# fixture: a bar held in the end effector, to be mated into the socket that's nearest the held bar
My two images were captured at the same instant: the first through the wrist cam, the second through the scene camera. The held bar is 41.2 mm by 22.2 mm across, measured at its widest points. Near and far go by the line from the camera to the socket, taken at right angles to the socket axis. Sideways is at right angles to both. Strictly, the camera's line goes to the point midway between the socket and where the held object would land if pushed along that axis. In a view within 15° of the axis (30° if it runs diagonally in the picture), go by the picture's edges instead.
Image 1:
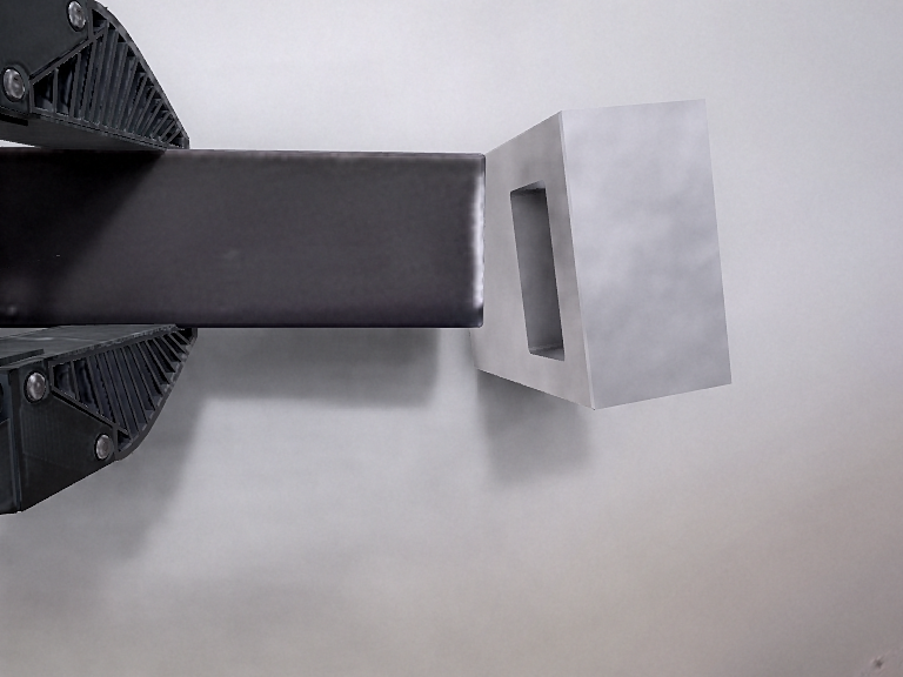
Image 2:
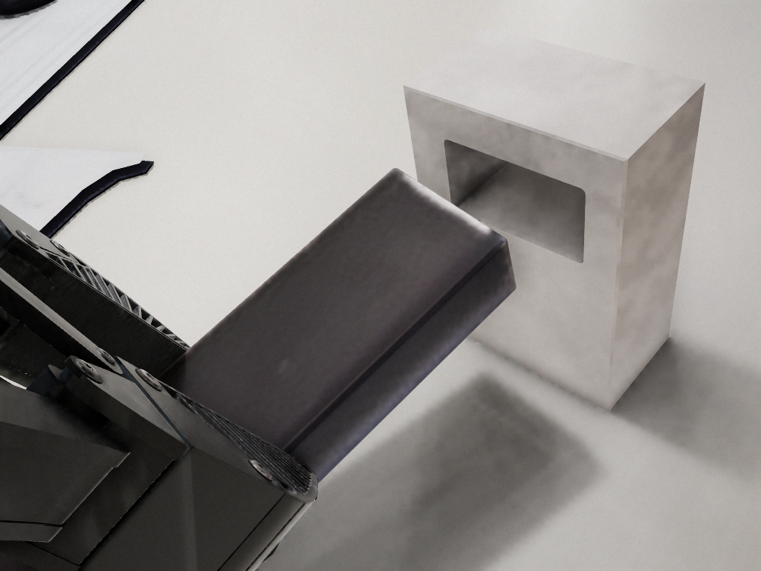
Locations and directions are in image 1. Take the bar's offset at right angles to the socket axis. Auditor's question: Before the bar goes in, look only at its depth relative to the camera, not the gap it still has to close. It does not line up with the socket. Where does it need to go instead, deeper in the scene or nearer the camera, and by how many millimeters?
Nearer the camera, 4.2 mm

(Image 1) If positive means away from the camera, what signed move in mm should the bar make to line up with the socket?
-4.2 mm

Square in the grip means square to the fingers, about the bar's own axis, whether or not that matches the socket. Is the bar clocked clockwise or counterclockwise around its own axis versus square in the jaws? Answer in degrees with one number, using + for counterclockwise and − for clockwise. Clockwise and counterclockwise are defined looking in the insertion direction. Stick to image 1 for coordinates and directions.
-1

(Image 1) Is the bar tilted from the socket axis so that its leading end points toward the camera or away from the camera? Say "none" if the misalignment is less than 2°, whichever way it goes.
Toward

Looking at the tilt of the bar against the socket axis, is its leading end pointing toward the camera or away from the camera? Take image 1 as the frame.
Toward

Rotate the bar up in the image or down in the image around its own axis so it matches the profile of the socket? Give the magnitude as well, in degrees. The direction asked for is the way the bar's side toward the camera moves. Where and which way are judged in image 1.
Up, 4°

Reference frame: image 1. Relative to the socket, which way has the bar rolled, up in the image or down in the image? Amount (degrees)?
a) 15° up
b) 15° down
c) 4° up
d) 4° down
d

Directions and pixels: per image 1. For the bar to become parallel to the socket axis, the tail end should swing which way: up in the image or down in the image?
Down

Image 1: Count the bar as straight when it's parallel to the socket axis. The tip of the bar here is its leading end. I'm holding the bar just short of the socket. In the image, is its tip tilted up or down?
Down

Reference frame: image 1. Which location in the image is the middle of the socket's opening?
(536, 272)

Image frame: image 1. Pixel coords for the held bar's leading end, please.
(480, 241)

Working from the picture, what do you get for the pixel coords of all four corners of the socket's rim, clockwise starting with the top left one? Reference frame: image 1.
(509, 191), (544, 178), (565, 361), (529, 353)

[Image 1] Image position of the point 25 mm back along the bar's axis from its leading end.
(380, 240)

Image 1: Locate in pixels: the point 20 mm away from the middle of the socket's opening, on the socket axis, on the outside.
(459, 283)

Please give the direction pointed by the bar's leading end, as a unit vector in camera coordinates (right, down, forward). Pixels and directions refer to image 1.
[1.00, 0.00, 0.06]

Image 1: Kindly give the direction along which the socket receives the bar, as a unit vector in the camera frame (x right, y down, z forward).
[0.96, -0.15, 0.25]

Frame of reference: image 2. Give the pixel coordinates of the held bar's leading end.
(456, 225)

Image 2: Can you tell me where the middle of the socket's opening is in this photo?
(512, 200)

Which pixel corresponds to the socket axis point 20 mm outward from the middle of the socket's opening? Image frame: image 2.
(465, 243)

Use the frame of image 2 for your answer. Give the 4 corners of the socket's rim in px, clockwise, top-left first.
(443, 138), (585, 190), (583, 264), (451, 208)

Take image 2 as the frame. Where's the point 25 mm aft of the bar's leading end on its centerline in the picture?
(389, 288)

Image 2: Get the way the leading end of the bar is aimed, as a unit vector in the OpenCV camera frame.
[0.71, -0.66, 0.23]

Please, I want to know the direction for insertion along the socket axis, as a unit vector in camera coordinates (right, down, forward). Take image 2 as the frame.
[0.67, -0.59, 0.46]

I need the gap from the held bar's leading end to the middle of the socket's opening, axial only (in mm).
12.1 mm

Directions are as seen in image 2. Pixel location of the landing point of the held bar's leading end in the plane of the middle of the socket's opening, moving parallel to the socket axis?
(483, 200)

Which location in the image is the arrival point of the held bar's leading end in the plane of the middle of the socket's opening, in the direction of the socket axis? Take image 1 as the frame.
(525, 235)
